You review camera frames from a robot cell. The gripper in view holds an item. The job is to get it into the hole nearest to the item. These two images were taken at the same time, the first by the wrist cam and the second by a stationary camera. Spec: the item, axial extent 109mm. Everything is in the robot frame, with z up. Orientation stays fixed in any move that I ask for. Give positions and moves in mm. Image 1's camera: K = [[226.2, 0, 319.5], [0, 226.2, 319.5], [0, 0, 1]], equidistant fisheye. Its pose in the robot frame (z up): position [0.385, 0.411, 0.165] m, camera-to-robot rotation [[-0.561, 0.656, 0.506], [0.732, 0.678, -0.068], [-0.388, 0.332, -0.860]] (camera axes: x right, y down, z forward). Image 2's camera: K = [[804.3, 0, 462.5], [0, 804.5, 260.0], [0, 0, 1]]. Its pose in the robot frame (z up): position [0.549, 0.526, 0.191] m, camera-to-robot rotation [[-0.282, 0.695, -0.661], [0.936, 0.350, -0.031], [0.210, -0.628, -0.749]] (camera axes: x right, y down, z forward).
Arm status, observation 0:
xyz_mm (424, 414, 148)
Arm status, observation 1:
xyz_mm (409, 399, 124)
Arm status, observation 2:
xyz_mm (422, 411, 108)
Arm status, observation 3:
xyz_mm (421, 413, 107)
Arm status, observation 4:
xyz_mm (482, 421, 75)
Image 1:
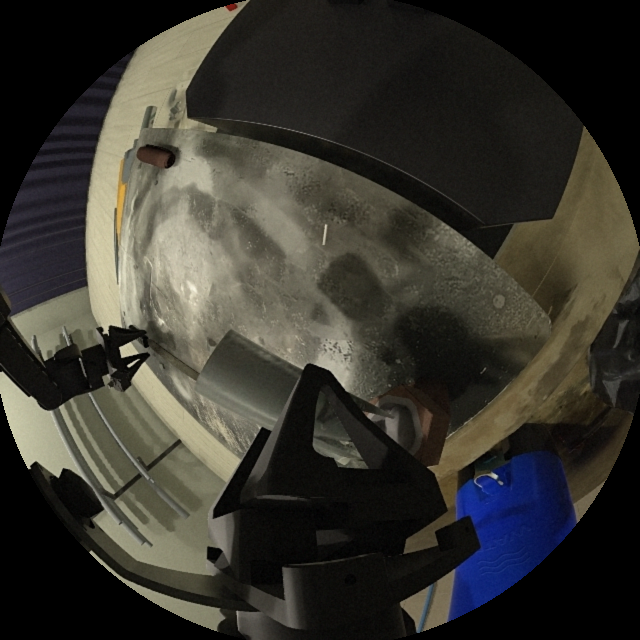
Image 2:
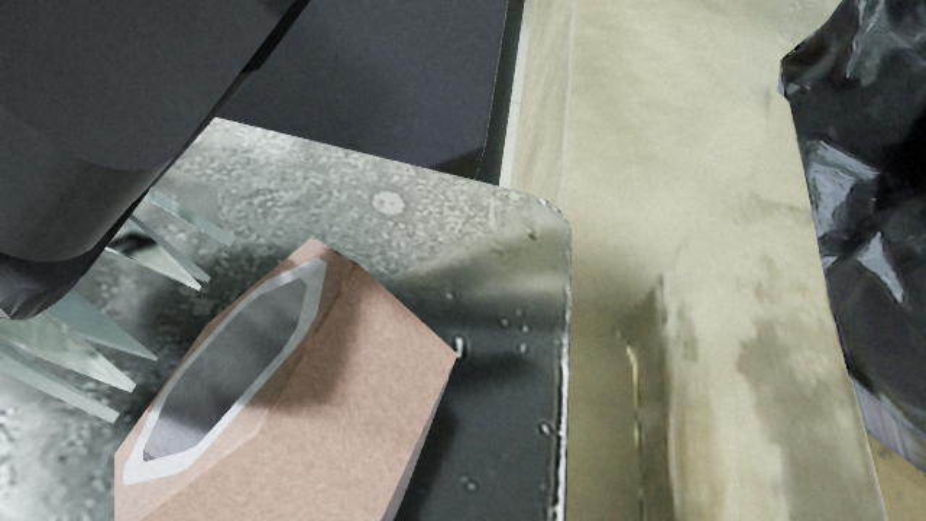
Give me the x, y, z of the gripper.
(482, 421, 75)
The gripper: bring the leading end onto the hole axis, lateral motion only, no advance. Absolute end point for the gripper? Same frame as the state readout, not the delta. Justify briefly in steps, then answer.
Now at (482, 421, 75)
Move by (-2, -2, -3)
x: 482 - 2 = 480
y: 421 - 2 = 419
z: 75 - 3 = 72
Answer: (480, 419, 72)
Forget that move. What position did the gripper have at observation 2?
(422, 411, 108)
